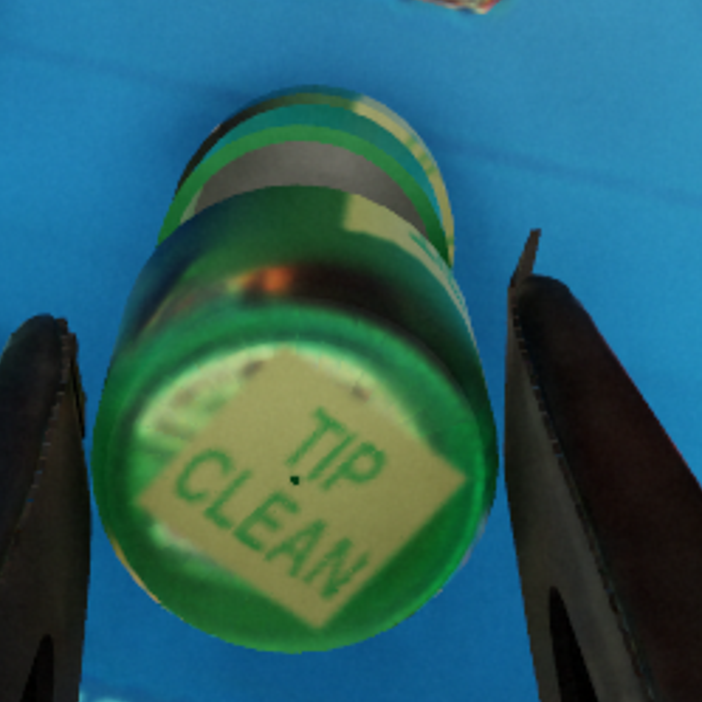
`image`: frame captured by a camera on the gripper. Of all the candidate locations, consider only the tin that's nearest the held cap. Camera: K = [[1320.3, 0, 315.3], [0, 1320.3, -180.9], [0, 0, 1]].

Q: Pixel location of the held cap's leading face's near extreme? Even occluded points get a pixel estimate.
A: (336, 188)
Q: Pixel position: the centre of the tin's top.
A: (301, 276)
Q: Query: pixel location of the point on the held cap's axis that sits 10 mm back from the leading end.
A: (295, 423)
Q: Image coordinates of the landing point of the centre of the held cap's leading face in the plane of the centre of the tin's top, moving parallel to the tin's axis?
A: (299, 337)
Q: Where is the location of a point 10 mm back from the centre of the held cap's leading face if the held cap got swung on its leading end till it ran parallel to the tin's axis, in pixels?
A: (286, 398)
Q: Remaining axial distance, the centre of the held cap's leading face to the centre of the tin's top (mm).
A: Can't tell exactly from nearly end-on: roughly 0 to 7 mm. A side view would help.
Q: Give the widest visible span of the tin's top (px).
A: 308
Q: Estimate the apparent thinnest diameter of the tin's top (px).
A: 297
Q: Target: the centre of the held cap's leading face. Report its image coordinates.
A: (295, 355)
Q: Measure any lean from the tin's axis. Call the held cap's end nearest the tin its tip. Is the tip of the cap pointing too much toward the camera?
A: Yes
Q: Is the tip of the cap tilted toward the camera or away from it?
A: toward
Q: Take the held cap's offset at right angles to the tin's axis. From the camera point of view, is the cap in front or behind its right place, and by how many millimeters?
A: Behind, 5 mm
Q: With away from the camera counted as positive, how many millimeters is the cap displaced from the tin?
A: 5 mm
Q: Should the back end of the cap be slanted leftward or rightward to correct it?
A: It should be slanted leftward.
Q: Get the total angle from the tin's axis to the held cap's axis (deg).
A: 11.8
